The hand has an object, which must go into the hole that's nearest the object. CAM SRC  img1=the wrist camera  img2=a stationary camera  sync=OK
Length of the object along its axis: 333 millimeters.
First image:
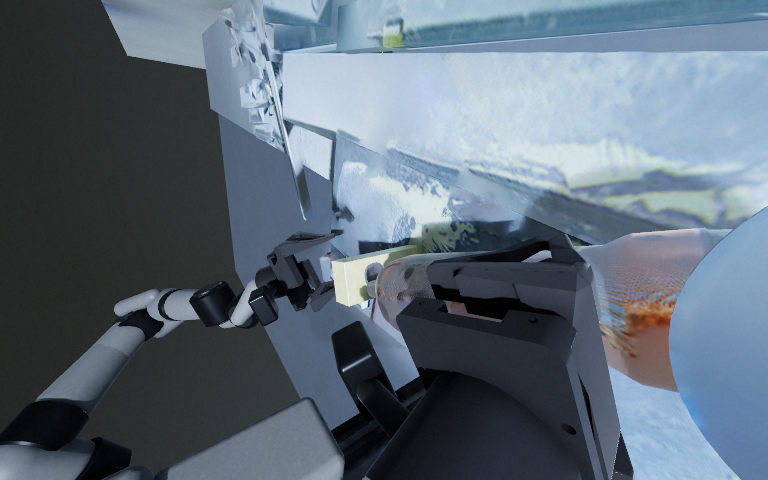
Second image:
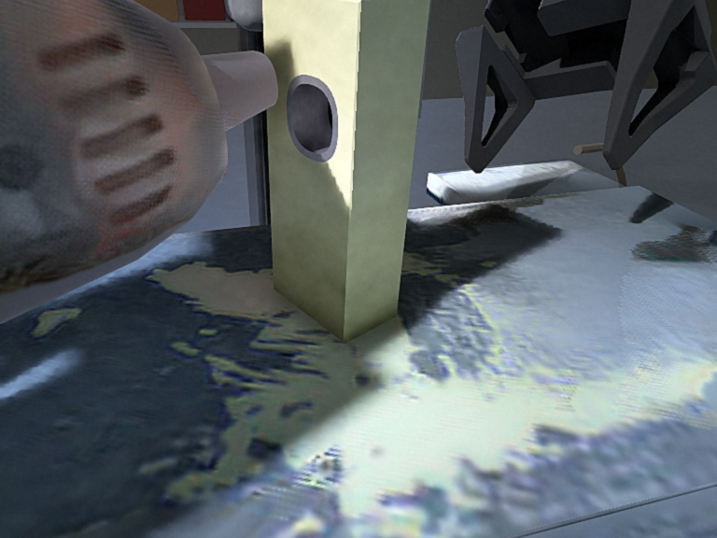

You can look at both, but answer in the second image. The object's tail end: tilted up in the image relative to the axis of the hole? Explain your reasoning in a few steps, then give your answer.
Leading end at (260, 79)
50 mm back along its center line: (100, 127)
If it were straight, that would be at (87, 100)
The difference has a component of 29.8 px down in the image
At about 4.36 px/mm, that's 29.8 / 4.36 = 6.8 mm
Its tail end leans asin(6.8 / 50) = 8° that way, so its leading end points up in the image
Final answer: no
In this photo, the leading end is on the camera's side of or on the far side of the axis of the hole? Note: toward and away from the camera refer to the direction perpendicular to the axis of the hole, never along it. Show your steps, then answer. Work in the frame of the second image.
The second image: leading end at (260, 79), hole at (311, 119)
The first image: leading end at (373, 288), hole at (374, 274)
Let g be the gap along the axis, d the offset away from the second image's camera, and s the offset downward in the second image
s ≈ -13.8 mm
In the second image it looks 12.6 mm out along the axis: 0.81 g + 0.59 d + 0.03 s = 12.6
In the first image it looks 14.1 mm across the axis (down is positive): 0.79 d - 0.61 s = 14.1
Solving: g = 10.8 mm, d = 7.2 mm
Final answer: far side
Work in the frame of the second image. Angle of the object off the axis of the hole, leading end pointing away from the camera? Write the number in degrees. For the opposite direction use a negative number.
3
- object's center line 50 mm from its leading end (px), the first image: (409, 290)
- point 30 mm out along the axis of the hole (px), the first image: (392, 277)
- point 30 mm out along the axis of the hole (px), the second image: (226, 135)
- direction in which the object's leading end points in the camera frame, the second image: [0.68, -0.45, 0.58]
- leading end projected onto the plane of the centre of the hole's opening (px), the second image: (290, 75)
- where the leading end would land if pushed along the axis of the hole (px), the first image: (367, 286)
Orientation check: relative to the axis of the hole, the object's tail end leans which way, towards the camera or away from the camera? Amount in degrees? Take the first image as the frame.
away, 4°
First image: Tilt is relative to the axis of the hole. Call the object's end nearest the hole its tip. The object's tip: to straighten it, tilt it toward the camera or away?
Away, by 4°.
